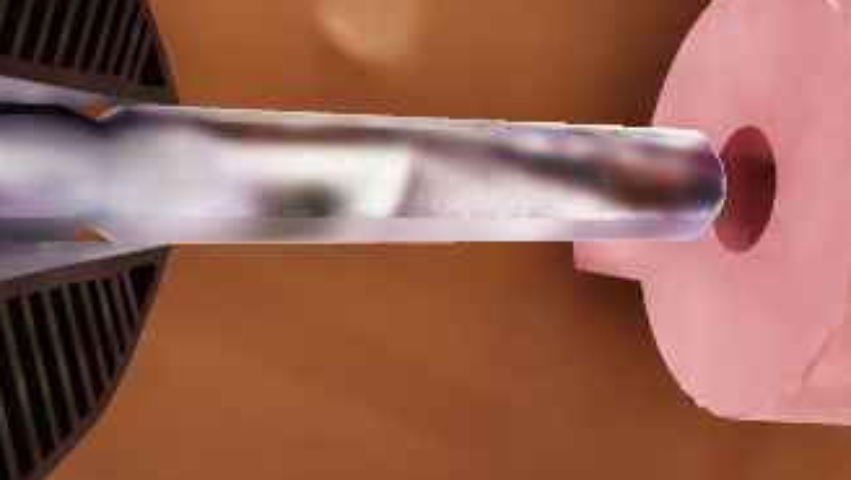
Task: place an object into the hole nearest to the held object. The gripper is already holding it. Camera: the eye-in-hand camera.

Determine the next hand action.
Tilt the object's rear end 5° toward the top of the picture, pivoting on its leading end. Move the object 3.8 mm to the far side. Then push it straight in.
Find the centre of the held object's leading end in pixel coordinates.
(708, 185)
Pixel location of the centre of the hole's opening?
(742, 189)
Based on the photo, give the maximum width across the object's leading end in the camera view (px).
93 px
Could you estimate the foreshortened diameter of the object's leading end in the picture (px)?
46 px
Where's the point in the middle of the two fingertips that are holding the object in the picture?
(41, 172)
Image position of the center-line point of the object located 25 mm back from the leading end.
(515, 181)
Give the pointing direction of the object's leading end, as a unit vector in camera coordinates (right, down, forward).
[0.84, 0.04, 0.53]
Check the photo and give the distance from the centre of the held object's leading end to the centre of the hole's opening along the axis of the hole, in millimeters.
6.9 mm
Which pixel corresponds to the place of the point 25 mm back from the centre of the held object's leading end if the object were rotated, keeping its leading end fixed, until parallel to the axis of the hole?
(516, 161)
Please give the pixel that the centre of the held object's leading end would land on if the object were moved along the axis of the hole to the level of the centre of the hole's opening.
(758, 191)
